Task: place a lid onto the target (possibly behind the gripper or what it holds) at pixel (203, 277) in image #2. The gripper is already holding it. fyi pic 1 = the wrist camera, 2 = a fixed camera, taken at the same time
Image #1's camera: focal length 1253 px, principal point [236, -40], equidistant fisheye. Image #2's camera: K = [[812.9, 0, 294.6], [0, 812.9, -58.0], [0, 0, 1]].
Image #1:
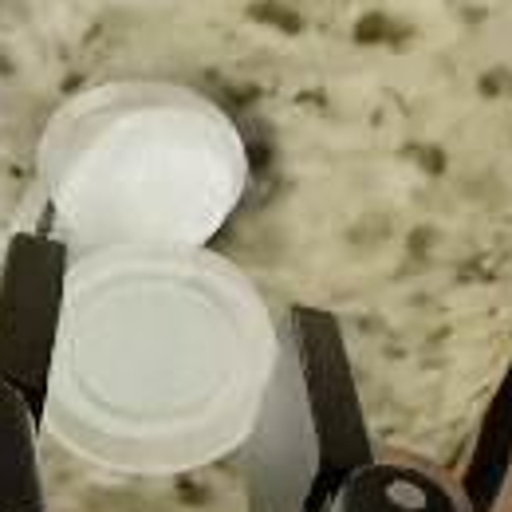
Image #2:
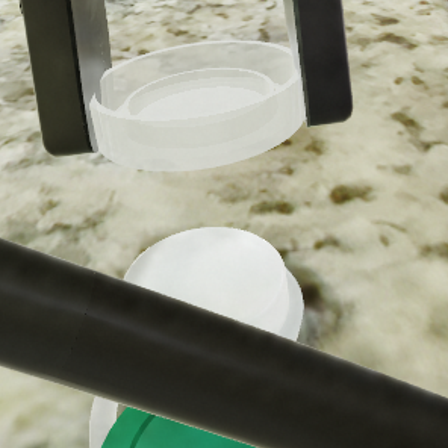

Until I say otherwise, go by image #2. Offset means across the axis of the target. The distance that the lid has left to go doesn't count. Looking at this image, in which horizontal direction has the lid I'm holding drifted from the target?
To the right.

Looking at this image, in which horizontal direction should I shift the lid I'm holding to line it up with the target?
To the left.

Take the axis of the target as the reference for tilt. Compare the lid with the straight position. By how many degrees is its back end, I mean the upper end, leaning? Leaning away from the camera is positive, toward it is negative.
+10°

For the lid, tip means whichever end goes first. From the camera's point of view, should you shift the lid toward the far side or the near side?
The far side

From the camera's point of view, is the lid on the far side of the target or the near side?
The near side

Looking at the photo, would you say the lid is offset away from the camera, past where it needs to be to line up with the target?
No
